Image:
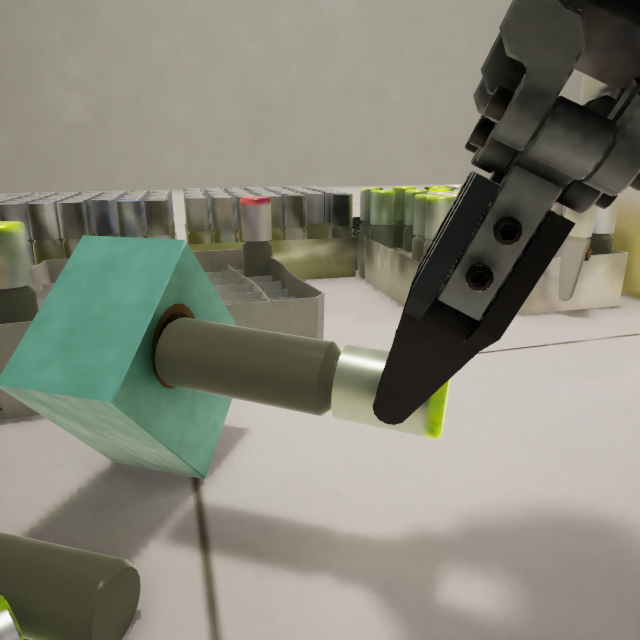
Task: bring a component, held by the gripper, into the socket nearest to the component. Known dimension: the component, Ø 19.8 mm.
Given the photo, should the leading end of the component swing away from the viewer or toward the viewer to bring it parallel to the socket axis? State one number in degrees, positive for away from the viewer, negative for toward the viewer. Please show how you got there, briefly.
If it were straight, the component would be seen about 58° from end-on
It's seen about 59° from end-on
Its rear end leans 59 - 58 = 1° away from the viewer, so its leading end points toward the viewer
Answer: 1
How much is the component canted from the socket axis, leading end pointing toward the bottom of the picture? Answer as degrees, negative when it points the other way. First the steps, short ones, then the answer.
Leading end at (172, 350)
50 mm back along its center line: (339, 380)
If it were straight, that would be at (340, 369)
The difference has a component of 11.6 px toward the bottom of the picture
At about 3.83 px/mm, that's 11.6 / 3.83 = 3.0 mm
Its rear end leans asin(3.0 / 50) = 3° that way, so its leading end points toward the top of the picture
Answer: -3
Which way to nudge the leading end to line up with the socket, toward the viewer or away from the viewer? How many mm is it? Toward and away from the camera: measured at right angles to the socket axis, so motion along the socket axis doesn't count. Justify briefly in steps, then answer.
Leading end at (172, 350), socket at (176, 345)
Gap along the axis ≈ 2.2 mm
Pushed straight in, it lands at (166, 349)
Its miss has a component of 9.7 px toward the viewer
Scale that way ≈ 1.85 px/mm
Offset = 9.7 / 1.85 = 5.2 mm
Answer: Away, 5.2 mm
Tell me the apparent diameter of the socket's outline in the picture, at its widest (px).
69 px
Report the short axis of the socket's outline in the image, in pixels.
37 px
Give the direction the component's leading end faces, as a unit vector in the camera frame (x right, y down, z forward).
[-0.95, -0.14, 0.28]
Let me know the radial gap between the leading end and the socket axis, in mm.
5.4 mm
